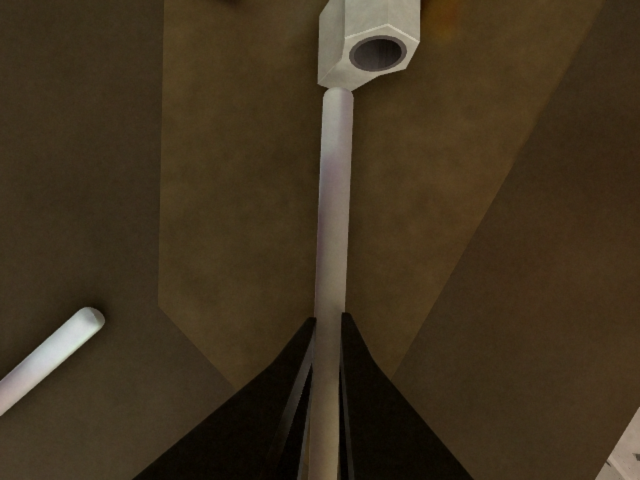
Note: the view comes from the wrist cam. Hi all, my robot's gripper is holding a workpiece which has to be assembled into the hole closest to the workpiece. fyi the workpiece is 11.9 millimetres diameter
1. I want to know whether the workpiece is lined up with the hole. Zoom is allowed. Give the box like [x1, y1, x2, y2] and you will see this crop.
[220, 0, 440, 220]
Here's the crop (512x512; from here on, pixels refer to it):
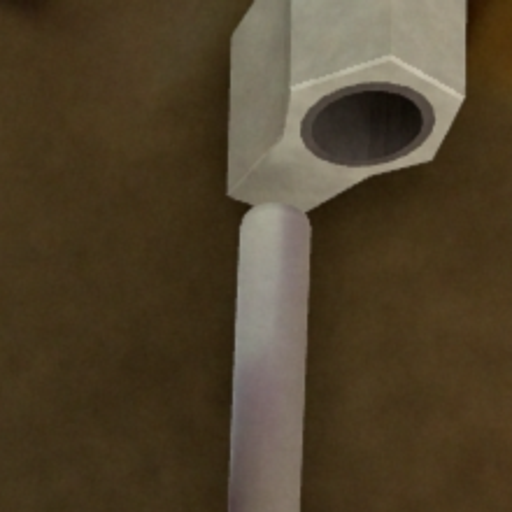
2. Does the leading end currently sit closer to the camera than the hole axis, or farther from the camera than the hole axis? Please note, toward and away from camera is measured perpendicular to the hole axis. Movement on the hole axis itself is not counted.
Farther
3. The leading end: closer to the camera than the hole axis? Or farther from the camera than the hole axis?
Farther
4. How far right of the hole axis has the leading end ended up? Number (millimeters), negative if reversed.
-14.3
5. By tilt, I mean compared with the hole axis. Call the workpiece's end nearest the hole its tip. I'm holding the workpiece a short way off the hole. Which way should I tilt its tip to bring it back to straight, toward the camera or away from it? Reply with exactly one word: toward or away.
toward
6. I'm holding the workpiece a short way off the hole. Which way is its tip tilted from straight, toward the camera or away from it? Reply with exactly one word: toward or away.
away
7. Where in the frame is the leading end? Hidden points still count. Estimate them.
(275, 218)
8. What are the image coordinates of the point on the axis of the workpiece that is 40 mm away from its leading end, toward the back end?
(266, 447)
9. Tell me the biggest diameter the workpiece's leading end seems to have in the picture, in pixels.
67 px
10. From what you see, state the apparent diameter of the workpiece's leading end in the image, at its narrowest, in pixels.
40 px
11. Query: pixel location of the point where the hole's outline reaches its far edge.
(362, 160)
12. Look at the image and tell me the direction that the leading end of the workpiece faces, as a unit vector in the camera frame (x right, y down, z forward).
[0.05, -0.99, 0.14]
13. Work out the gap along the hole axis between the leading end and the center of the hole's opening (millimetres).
9.1 mm
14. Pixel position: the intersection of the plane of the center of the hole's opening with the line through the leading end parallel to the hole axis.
(277, 166)
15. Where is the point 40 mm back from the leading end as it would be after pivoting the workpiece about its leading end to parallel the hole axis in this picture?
(270, 452)
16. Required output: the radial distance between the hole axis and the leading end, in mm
17.0 mm
